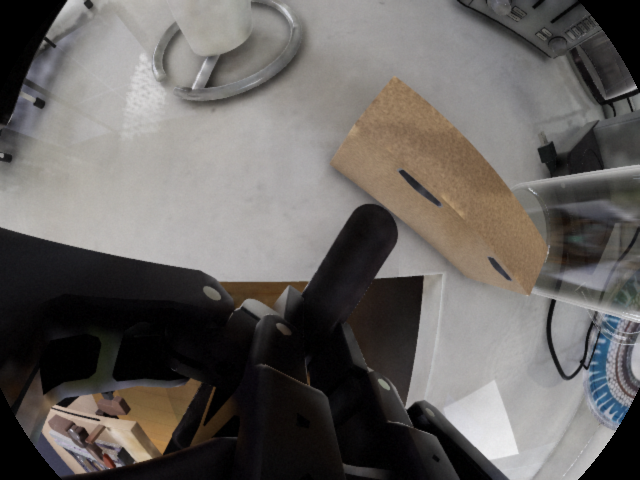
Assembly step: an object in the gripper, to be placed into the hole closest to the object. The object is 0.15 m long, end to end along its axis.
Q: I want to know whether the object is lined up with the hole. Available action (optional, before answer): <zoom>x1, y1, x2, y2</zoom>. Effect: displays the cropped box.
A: <zoom>240, 60, 550, 370</zoom>
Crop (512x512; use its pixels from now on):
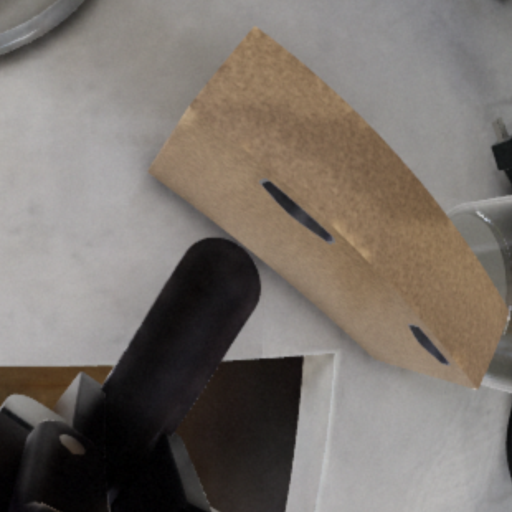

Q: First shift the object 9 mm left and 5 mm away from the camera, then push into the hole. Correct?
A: No. That move goes the wrong way. Tilt the object's tail end 3° left and 12° away from the camera, pivoting on its leading end. Move the object 9 mm right and 5 mm away from the camera. Then push it straight in.

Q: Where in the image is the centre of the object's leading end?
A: [240, 248]

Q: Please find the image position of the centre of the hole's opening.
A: [297, 212]

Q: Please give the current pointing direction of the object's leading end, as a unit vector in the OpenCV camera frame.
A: [0.55, -0.80, 0.24]

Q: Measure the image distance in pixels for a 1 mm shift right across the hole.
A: 3.2

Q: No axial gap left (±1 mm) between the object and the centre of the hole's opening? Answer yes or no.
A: no

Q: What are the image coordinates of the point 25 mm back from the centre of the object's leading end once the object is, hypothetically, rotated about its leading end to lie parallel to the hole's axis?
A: [190, 321]

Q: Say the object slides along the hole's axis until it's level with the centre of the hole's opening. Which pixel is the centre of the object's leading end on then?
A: [276, 191]
